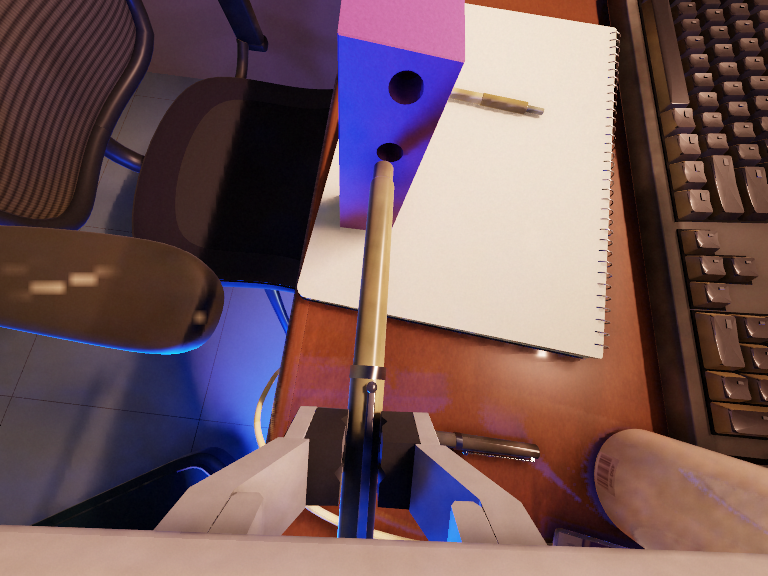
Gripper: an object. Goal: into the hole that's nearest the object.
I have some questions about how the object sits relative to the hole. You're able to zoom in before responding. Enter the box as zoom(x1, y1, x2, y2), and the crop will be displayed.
zoom(330, 140, 470, 280)
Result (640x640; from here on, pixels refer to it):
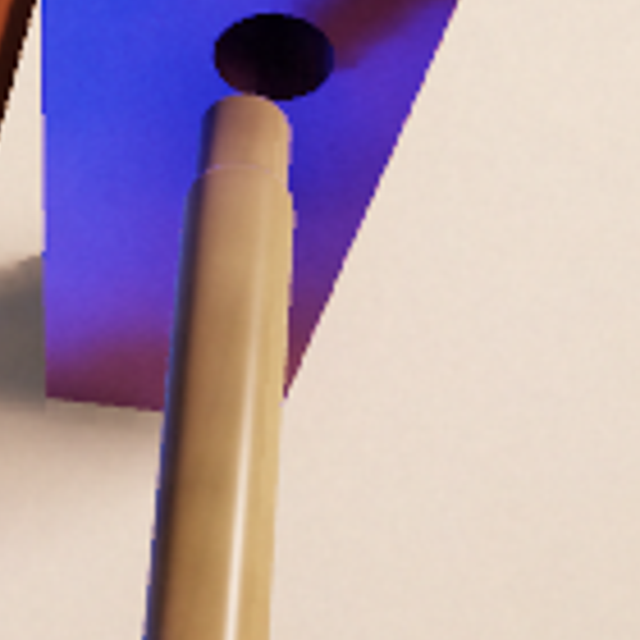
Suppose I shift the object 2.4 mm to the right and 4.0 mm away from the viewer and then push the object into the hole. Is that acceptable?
Not yet. That move goes the wrong way. Tilt the object's back end 7° away from the viewer, pivoting on its leading end. Move the object 2.4 mm to the right and 4.0 mm toward the viewer. Then slide it straight in.
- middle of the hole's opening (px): (273, 59)
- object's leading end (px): (244, 126)
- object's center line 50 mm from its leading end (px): (209, 592)
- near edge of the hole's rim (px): (277, 12)
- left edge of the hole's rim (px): (212, 54)
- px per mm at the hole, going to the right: 10.4
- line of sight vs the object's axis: 46°
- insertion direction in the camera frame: [0.06, -0.97, 0.22]
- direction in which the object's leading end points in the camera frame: [0.06, -0.94, 0.34]
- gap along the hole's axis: 4.5 mm
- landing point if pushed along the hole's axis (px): (247, 86)
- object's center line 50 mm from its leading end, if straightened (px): (212, 615)
